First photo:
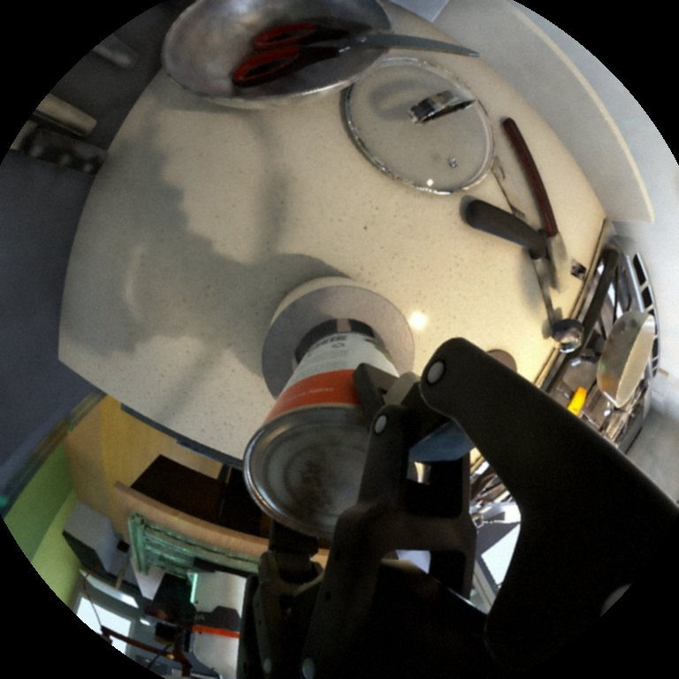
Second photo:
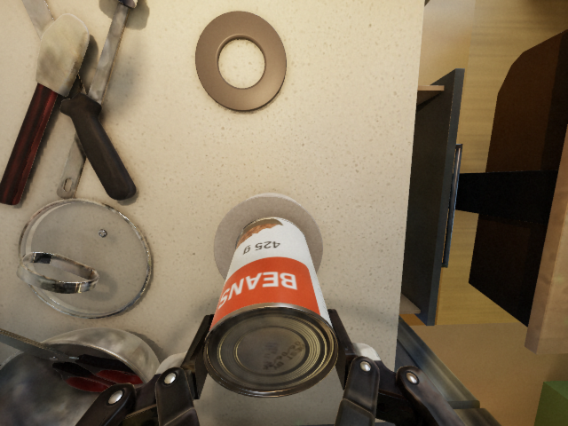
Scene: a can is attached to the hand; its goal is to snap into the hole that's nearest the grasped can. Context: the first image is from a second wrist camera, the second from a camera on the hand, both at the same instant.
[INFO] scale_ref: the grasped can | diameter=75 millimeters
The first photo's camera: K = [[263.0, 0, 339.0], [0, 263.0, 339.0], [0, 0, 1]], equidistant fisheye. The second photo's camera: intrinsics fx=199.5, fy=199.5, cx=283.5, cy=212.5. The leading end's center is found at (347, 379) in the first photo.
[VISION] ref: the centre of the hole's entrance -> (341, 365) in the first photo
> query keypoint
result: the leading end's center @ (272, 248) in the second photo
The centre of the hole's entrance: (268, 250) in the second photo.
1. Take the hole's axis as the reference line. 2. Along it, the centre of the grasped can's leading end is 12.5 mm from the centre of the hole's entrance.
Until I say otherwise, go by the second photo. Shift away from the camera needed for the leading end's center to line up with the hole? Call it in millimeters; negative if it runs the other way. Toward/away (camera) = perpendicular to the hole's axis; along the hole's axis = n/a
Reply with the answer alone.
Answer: 6.3
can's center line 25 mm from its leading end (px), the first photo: (346, 394)
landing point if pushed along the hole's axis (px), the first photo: (344, 372)
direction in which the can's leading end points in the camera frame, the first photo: [0.06, -0.24, 0.97]
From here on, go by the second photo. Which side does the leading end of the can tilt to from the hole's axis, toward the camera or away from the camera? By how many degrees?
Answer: toward, 13 deg
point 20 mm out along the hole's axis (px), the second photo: (268, 256)
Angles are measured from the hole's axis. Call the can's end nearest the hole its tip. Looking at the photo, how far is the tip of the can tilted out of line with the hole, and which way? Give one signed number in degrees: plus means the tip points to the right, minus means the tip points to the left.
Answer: -2°
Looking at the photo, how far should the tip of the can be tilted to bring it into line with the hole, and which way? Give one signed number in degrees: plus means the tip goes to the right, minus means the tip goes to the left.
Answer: 2°
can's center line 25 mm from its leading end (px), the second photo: (272, 263)
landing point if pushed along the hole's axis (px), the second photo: (272, 245)
